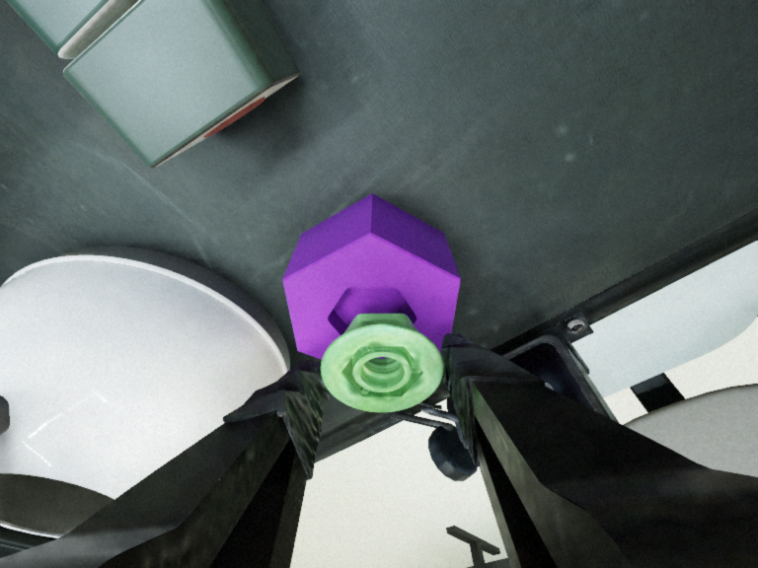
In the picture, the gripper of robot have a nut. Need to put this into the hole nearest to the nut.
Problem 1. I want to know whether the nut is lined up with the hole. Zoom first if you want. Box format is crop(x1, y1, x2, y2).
crop(290, 250, 510, 470)
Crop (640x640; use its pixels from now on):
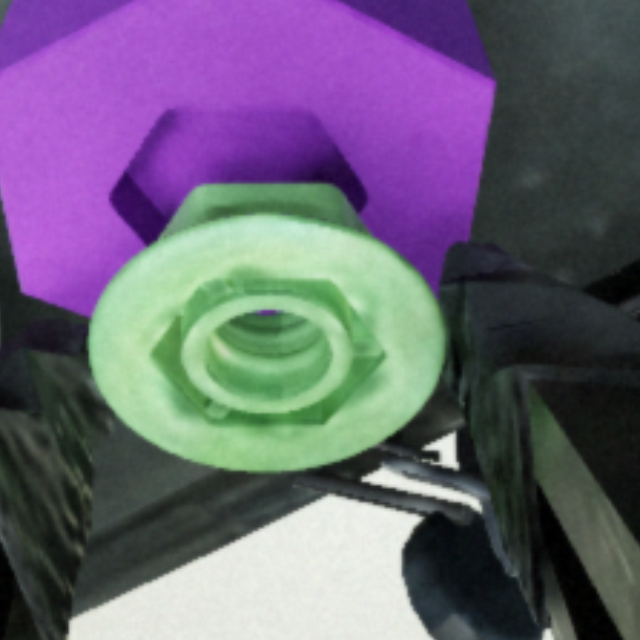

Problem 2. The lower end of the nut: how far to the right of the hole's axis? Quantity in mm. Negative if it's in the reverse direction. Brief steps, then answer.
Leading end at [265, 269], hole at [238, 199]
Gap along the axis ≈ 10.3 mm
Pushed straight in, it lands at [264, 204]
Its miss has a component of 26.1 px right
Scale that way ≈ 8.6 px/mm
Offset = 26.1 / 8.6 = 3.0 mm
Answer: +3.0

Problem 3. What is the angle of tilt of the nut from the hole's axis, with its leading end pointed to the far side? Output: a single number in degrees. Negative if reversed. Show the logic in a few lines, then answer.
Leading end at [265, 269]
10 mm back along its center line: [267, 339]
If it were straight, that would be at [266, 343]
The difference has a component of 3.9 px to the near side
At about 6.7 px/mm, that's 3.9 / 6.7 = 0.6 mm
Its rear end leans asin(0.6 / 10) = 3° that way, so its leading end points to the far side
Answer: +3

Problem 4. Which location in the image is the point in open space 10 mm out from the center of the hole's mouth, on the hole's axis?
[237, 261]
